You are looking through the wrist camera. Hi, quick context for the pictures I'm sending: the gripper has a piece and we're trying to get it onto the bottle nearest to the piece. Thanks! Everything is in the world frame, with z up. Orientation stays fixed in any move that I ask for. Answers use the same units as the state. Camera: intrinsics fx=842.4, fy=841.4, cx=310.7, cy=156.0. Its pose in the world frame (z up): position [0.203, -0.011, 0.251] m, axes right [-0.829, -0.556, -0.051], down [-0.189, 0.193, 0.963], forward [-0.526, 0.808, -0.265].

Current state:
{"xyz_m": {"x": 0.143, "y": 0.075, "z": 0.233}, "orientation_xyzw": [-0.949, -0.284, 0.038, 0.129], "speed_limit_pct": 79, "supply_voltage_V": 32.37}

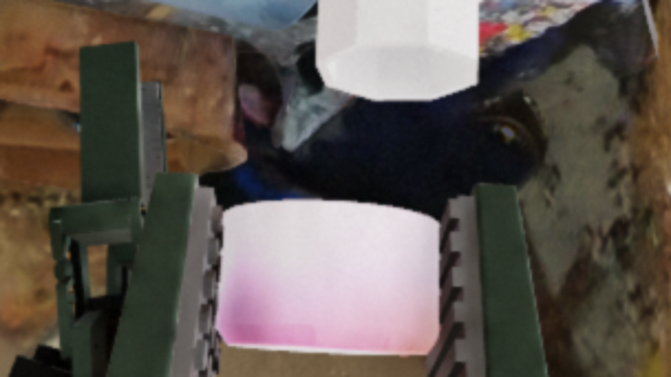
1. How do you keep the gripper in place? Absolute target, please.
{"x": 0.143, "y": 0.075, "z": 0.233}
